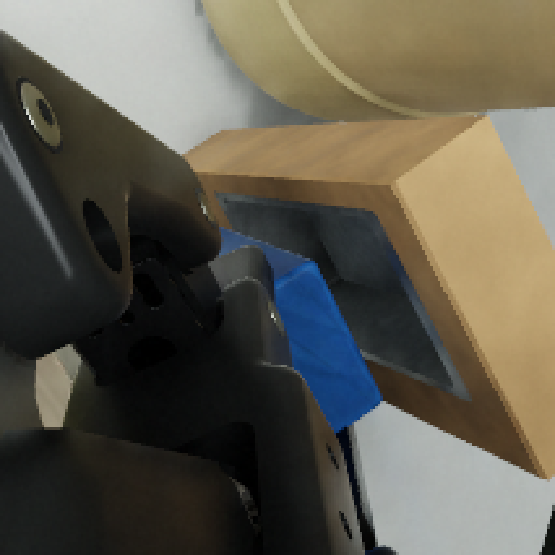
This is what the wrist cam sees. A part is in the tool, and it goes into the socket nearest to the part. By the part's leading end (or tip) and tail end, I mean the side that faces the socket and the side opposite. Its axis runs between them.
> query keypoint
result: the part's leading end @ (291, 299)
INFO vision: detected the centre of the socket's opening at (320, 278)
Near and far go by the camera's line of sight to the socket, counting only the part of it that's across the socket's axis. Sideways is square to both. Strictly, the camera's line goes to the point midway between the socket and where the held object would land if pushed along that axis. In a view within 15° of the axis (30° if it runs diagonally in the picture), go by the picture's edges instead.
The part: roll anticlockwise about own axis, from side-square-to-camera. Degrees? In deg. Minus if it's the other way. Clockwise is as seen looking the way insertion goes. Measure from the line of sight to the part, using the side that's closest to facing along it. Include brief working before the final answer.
Across its leading end, its midline runs from (260, 238) to (321, 360)
Square to the camera, that would run from (255, 239) to (328, 363)
So it's rolled about 19° clockwise
Answer: -19

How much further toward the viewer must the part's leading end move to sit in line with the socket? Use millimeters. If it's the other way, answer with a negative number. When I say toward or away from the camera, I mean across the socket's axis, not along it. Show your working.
Leading end at (291, 299), socket at (320, 278)
Gap along the axis ≈ 4.5 mm
Pushed straight in, it lands at (307, 287)
Its miss has a component of 15.4 px away from the viewer
Scale that way ≈ 1.59 px/mm
Offset = 15.4 / 1.59 = 9.7 mm
Answer: 9.7

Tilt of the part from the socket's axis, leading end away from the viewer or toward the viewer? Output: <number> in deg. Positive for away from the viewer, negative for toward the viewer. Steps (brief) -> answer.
If it were straight, the part would be seen about 73° from end-on
It's seen about 77° from end-on
Its tail end leans 77 - 73 = 4° away from the viewer, so its leading end points toward the viewer
Answer: -4

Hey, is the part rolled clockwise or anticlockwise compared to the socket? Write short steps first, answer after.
Across its leading end, its midline runs from (260, 238) to (321, 360)
Matched to the socket, that would run from (261, 238) to (320, 360)
So it's rolled about 2° anticlockwise
Answer: Anticlockwise
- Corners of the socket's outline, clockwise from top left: (221, 198), (368, 218), (456, 389), (286, 320)
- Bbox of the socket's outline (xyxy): [221, 198, 456, 389]
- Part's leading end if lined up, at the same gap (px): (303, 291)
